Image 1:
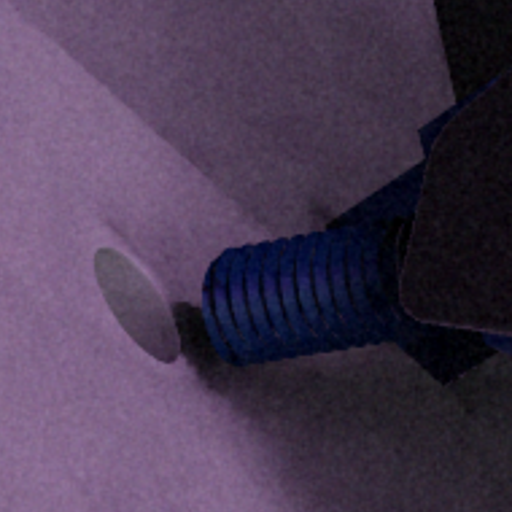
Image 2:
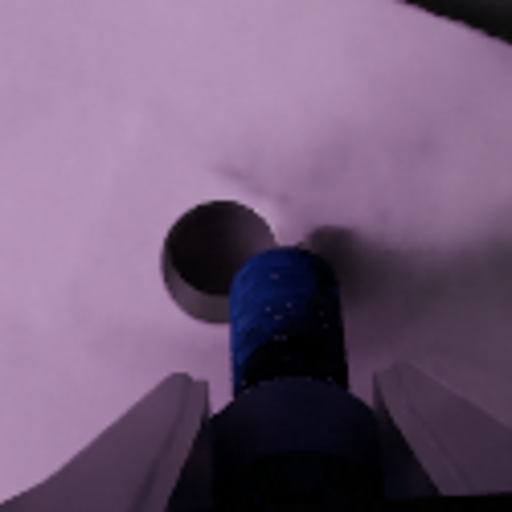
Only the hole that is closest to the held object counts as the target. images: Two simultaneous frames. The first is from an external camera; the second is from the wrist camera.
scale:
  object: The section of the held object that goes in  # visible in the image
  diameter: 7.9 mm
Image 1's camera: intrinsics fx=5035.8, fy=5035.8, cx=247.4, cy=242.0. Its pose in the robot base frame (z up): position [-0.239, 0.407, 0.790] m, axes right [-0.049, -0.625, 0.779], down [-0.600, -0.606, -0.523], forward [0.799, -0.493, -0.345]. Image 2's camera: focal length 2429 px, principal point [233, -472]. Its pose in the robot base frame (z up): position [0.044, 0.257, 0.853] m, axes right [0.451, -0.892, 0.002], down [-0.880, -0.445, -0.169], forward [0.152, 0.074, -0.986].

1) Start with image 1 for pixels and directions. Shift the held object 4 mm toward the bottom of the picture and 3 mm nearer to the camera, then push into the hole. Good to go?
No. That move goes the wrong way. Swing the held object's back end 20° toward the top of the picture and 12° further from the camera, pivoting on its leading end. Move the held object 4 mm toward the top of the picture and 3 mm nearer to the camera. Then guide it straight in.
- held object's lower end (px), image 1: [232, 308]
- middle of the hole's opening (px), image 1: [138, 303]
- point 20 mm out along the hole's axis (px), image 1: [379, 142]
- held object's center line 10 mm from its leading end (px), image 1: [363, 284]
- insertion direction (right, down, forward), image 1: [-0.78, 0.52, 0.35]
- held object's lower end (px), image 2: [284, 291]
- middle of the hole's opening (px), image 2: [221, 261]
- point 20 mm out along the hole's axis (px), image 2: [221, 301]
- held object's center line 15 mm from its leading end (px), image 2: [292, 415]
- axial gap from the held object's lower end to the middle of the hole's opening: 4 mm
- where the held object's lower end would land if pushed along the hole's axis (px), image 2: [283, 283]
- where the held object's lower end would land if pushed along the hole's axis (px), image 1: [183, 340]

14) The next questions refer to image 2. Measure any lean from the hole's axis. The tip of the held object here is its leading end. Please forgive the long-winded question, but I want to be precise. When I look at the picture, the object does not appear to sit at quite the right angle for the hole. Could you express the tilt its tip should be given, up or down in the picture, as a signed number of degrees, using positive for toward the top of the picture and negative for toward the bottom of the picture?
-23°

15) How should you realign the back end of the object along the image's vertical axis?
Tilt it up
